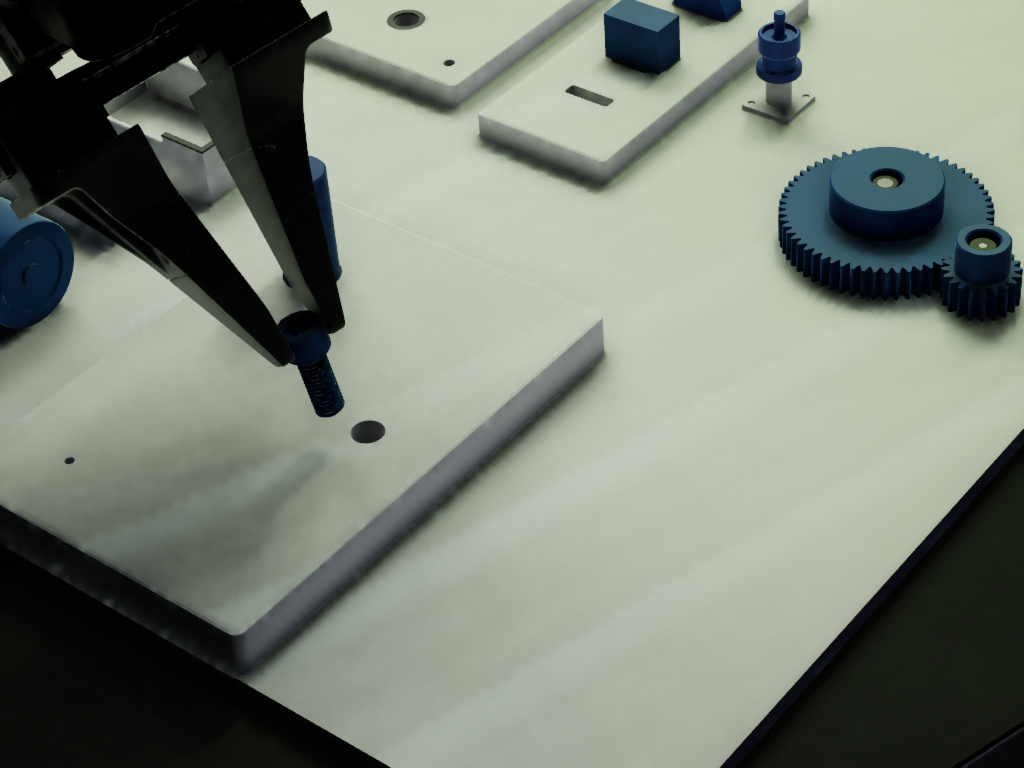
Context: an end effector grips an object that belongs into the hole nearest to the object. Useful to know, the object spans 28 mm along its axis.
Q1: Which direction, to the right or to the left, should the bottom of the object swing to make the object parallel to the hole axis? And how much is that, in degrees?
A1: Left, 10 deg

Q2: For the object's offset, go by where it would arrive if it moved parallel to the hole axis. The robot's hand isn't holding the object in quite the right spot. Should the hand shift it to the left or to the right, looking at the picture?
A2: It should shift it to the right.

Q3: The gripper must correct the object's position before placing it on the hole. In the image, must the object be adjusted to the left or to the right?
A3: To the right
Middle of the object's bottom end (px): (330, 407)
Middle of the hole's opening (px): (367, 431)
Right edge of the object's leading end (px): (345, 403)
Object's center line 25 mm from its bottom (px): (302, 335)
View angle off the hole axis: 49 deg
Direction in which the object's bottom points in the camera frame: [0.24, 0.74, 0.63]

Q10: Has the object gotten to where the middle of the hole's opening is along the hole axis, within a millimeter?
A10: No
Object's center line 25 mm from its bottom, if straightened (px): (319, 332)
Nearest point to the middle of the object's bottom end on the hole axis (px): (363, 403)
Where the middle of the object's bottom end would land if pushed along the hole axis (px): (334, 435)
